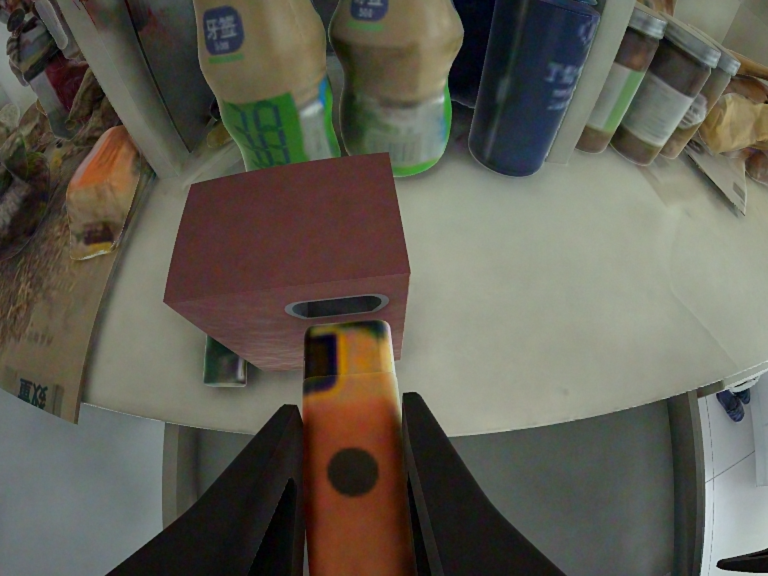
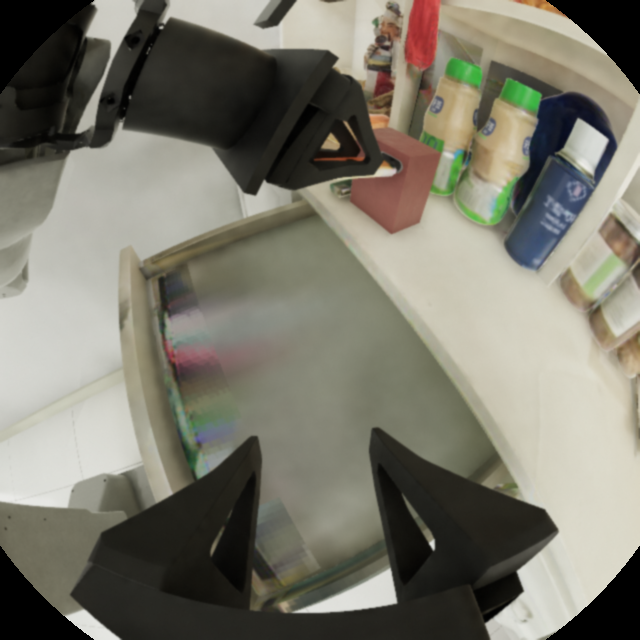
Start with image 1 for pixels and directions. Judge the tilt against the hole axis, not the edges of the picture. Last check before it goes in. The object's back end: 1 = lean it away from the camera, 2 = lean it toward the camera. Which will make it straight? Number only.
1
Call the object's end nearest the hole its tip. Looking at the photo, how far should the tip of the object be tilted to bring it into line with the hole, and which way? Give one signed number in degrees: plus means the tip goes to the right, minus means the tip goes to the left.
-2°
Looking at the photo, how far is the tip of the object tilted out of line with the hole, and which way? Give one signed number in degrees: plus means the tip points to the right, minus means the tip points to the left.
2°
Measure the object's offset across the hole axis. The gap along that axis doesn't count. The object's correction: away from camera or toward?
Toward the camera.
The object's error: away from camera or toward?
Away from the camera.
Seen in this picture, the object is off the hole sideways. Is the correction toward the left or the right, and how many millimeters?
Toward the left, 2.2 mm
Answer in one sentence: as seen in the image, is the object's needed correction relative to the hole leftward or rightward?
Its needed correction is leftward.
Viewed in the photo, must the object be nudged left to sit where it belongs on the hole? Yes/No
Yes
